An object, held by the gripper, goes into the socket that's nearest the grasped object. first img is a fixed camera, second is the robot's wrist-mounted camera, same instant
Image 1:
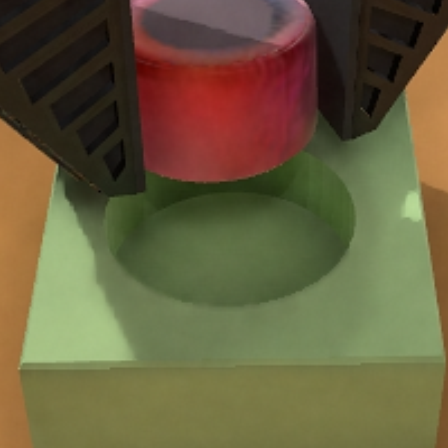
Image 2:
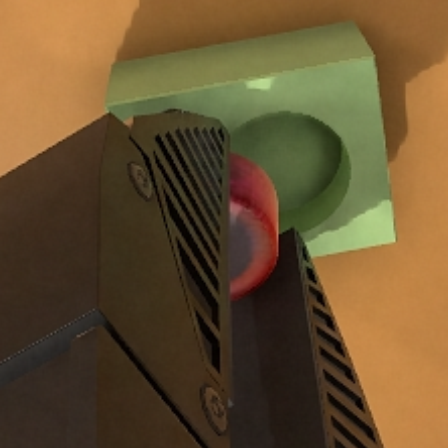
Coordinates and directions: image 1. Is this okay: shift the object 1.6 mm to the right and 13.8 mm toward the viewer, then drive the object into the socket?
Not yet. Tilt the object's tail end 6° toward the viewer, pivoting on its leading end. Then make that move, and slide it straight in.
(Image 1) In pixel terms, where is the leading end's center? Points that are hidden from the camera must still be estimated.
(214, 129)
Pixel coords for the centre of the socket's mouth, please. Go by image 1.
(230, 215)
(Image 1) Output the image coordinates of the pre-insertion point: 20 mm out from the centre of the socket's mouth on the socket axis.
(227, 71)
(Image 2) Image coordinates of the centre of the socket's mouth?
(281, 175)
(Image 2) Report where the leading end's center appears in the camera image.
(215, 201)
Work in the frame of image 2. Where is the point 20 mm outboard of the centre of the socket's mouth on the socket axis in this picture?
(295, 235)
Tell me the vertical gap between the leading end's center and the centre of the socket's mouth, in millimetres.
1.3
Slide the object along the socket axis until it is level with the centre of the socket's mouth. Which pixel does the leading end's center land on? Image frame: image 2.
(215, 197)
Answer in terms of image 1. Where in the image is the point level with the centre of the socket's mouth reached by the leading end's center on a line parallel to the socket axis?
(214, 138)
